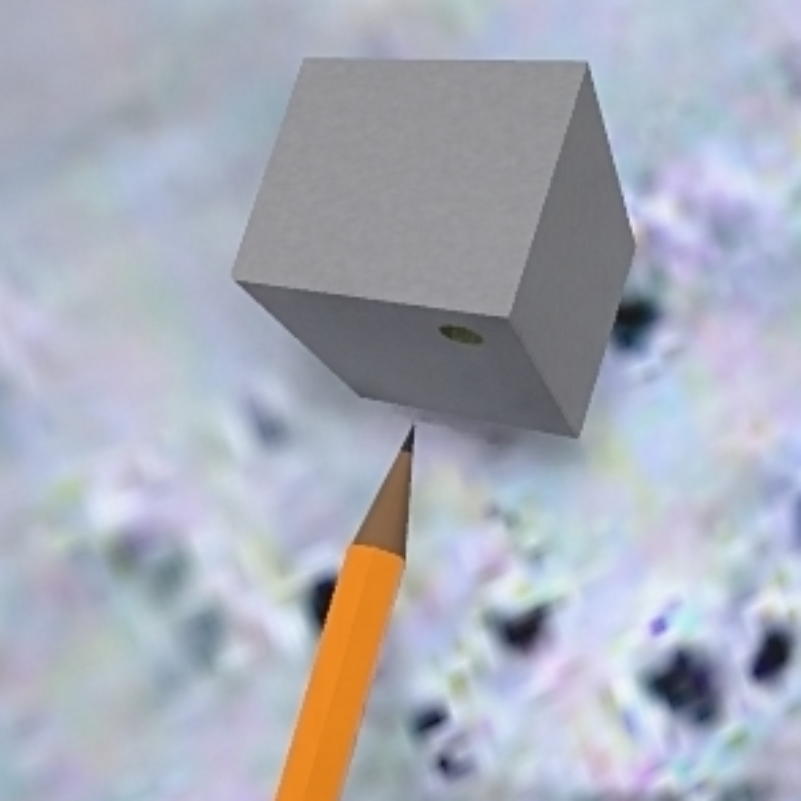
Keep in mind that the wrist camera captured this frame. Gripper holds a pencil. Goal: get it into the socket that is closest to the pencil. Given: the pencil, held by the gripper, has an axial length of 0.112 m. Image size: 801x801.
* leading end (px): (414, 423)
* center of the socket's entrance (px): (461, 335)
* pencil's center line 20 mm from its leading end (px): (370, 578)
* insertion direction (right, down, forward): [0.31, -0.95, 0.10]
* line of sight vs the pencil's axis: 72°
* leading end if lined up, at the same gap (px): (429, 437)
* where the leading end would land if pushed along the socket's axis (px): (447, 318)
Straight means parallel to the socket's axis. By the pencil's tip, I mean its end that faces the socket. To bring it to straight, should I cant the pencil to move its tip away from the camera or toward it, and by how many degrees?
Tip toward the camera, 5°
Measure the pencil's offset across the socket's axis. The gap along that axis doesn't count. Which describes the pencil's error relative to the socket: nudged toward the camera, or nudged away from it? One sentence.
It's nudged toward the camera.
